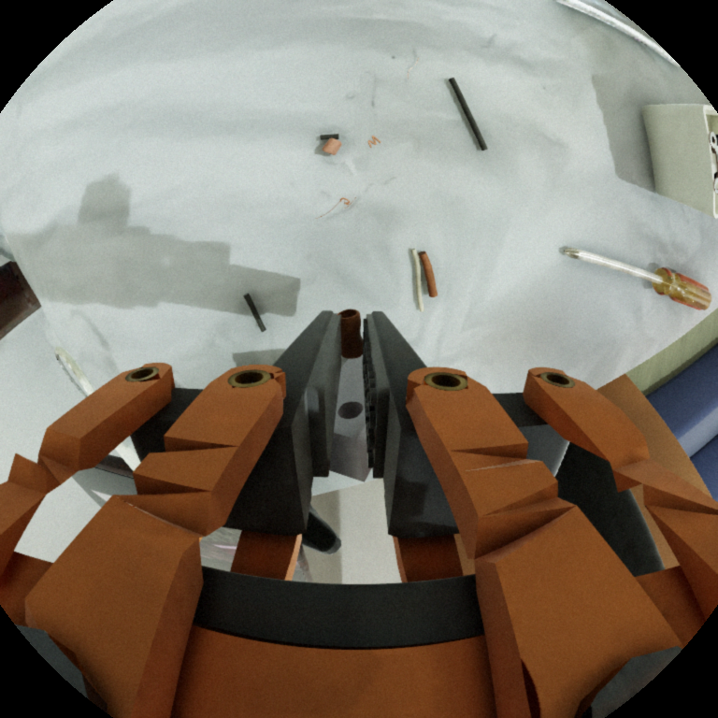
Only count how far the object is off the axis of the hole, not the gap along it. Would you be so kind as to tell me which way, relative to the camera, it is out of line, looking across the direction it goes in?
Away from the camera
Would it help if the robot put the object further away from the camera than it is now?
No
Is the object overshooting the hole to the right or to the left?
right
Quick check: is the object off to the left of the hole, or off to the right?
It's off to the right.
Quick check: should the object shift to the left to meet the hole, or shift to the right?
It should shift to the left.
